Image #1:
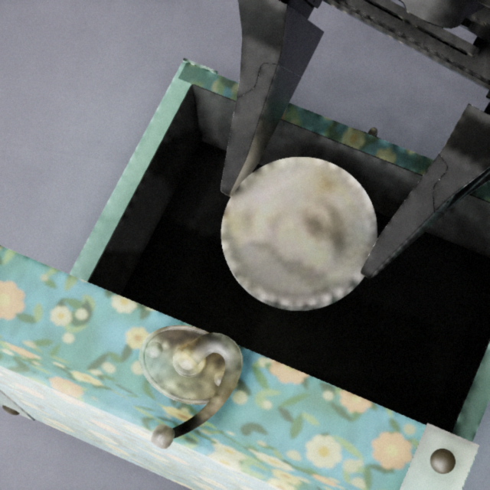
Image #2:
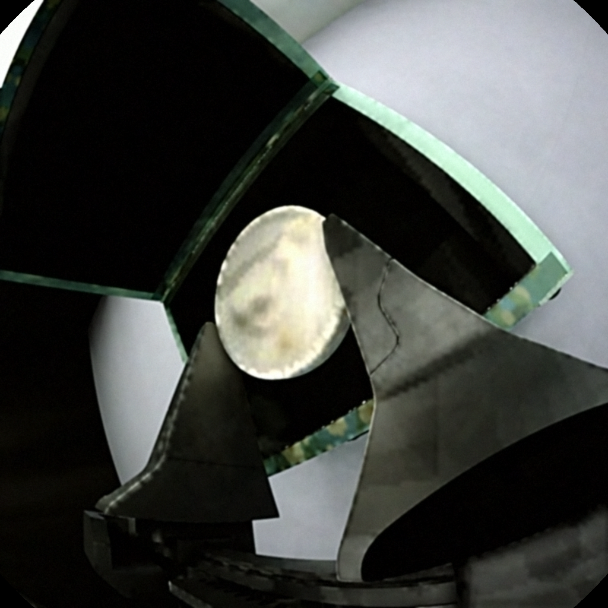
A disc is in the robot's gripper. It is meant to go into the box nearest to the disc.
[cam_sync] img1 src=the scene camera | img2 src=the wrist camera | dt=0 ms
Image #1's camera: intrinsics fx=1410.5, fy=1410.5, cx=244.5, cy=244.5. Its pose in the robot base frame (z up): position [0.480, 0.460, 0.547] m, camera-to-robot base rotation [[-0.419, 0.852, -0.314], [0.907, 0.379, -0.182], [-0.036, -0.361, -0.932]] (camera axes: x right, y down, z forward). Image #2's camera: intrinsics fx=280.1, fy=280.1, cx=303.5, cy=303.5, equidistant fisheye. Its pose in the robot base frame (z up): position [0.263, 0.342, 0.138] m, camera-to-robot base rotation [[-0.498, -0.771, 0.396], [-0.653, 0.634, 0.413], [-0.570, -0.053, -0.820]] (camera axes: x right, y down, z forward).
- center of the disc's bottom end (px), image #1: [300, 236]
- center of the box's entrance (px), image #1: [306, 267]
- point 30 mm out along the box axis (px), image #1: [306, 238]
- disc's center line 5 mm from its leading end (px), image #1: [299, 232]
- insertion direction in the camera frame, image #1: [0.04, 0.36, 0.93]
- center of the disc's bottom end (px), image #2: [284, 293]
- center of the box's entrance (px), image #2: [279, 290]
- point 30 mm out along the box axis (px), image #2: [217, 281]
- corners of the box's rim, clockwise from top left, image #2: [330, 95], [537, 264], [240, 470], [169, 304]
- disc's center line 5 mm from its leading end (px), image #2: [274, 290]
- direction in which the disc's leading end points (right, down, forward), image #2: [0.60, 0.15, 0.78]
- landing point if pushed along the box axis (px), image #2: [298, 295]
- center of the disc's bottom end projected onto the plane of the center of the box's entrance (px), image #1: [300, 245]

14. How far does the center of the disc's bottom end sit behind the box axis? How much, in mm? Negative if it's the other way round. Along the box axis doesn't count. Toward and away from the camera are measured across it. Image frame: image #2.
-9

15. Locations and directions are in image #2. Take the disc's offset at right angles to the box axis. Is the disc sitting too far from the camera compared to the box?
No

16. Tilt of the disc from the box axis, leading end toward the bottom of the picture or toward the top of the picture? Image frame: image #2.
down

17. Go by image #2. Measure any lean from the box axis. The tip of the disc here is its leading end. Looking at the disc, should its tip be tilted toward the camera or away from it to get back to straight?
away

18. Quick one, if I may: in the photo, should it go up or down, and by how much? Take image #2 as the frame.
Up, 1 mm

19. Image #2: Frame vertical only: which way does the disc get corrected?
Toward the top

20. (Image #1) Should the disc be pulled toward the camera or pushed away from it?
pulled

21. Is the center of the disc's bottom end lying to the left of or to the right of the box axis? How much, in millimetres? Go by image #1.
left, 2 mm

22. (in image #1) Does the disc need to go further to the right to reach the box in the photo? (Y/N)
Y
